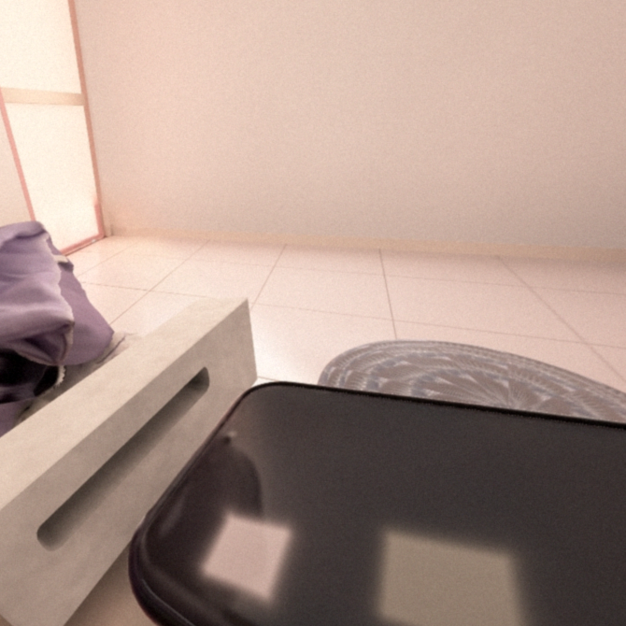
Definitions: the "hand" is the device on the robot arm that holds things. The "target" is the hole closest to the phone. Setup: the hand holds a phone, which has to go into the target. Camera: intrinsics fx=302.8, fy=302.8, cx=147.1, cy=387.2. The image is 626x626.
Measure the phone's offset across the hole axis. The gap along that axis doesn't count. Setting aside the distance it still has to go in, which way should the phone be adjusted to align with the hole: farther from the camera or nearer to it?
Nearer
